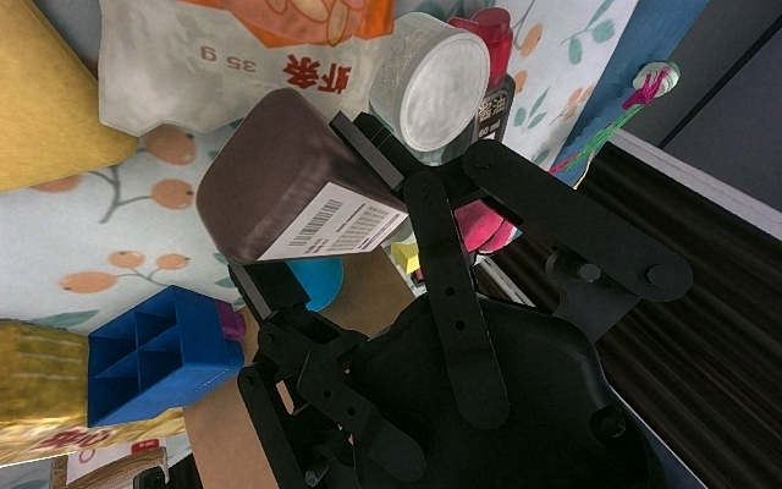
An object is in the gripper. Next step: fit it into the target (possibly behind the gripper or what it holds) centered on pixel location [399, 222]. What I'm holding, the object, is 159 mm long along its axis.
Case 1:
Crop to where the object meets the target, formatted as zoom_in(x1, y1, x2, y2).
zoom_in(280, 130, 470, 320)
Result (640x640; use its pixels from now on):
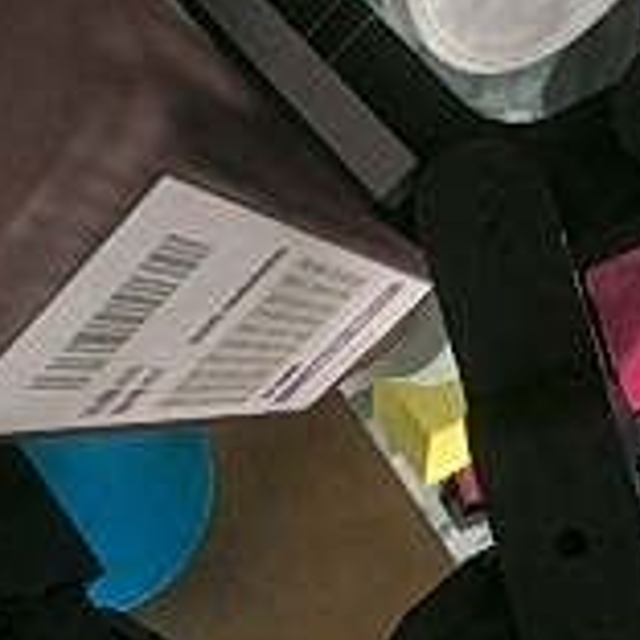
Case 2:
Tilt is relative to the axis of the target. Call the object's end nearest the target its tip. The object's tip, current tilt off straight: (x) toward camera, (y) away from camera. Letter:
y
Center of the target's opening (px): (400, 310)
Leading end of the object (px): (375, 299)
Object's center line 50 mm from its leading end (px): (305, 276)
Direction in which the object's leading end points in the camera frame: [0.31, 0.01, 0.95]
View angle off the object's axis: 19°
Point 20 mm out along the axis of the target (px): (357, 297)
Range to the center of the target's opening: 24.6 cm
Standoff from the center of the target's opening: 0.9 cm
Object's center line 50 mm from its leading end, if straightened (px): (247, 259)
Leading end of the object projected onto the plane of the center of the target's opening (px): (393, 304)
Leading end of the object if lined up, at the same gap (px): (382, 305)
